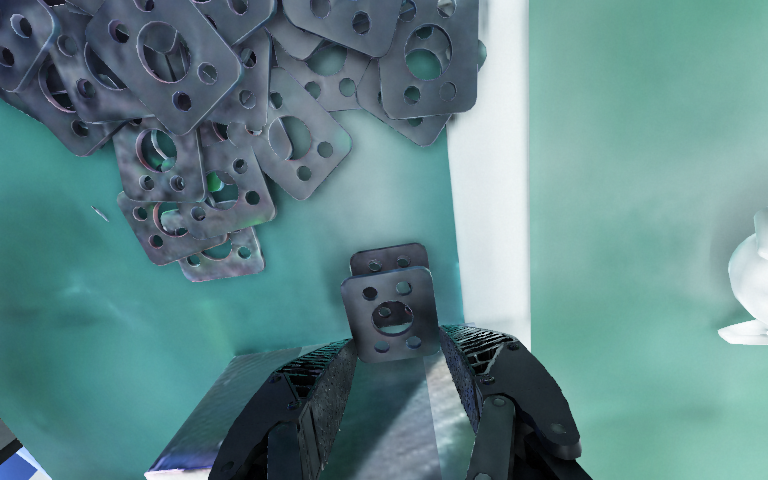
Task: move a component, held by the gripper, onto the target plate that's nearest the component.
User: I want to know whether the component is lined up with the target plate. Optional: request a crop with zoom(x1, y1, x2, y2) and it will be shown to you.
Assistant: zoom(300, 180, 510, 390)
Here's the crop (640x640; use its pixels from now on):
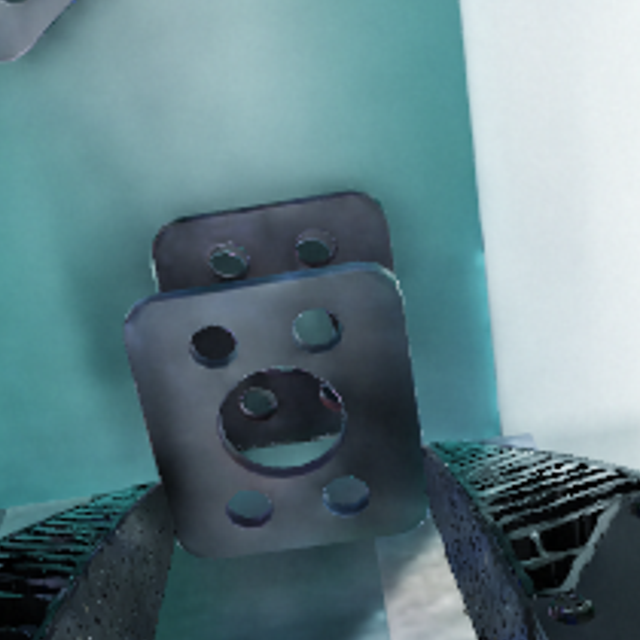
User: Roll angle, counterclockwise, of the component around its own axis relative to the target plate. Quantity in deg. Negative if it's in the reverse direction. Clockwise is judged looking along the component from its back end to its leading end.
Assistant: 0
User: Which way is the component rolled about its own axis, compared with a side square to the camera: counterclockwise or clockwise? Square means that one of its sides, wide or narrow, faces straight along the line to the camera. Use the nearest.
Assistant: Counterclockwise
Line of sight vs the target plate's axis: 29 degrees
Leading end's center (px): (281, 415)
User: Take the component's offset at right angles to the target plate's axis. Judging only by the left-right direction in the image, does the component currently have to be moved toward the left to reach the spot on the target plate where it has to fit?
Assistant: No
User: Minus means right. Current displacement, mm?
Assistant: 1.1 mm
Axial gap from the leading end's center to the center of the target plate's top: 27.9 mm
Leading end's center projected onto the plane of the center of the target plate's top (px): (281, 342)
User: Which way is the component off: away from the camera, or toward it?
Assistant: away
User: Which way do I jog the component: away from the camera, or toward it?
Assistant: toward
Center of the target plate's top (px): (285, 330)
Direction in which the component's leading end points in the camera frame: [0.02, -0.31, 0.95]
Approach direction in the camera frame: [0.02, -0.32, 0.95]
